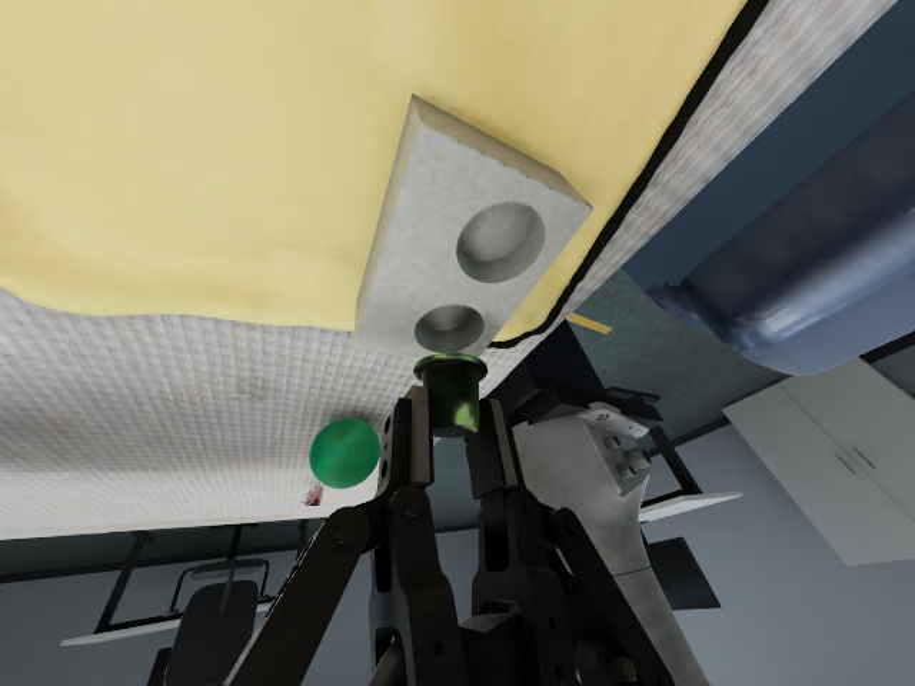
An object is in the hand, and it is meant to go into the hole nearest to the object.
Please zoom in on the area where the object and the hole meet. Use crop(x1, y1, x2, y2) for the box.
crop(370, 240, 590, 460)
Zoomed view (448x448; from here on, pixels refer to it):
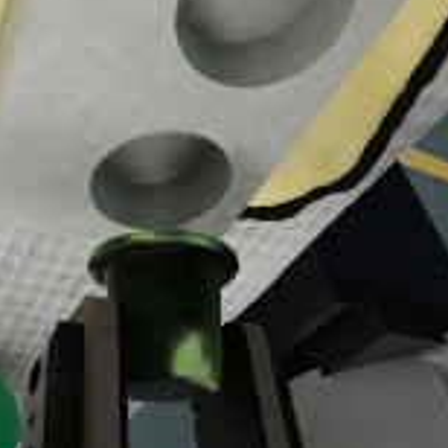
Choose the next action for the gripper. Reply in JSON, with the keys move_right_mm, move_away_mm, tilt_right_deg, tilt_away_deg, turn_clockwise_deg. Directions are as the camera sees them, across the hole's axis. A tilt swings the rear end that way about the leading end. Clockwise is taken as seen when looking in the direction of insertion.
{"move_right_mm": 3.1, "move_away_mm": 0.4, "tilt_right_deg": 9, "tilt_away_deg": -8, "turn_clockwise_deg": 0}
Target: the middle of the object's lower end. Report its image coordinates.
x=163, y=264
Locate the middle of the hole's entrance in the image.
x=161, y=184
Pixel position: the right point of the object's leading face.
x=238, y=260
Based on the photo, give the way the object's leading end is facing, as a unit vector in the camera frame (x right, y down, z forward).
[-0.02, -0.86, 0.51]
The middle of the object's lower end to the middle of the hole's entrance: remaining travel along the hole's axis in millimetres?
24.3 mm
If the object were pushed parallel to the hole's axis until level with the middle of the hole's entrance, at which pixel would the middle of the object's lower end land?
x=149, y=186
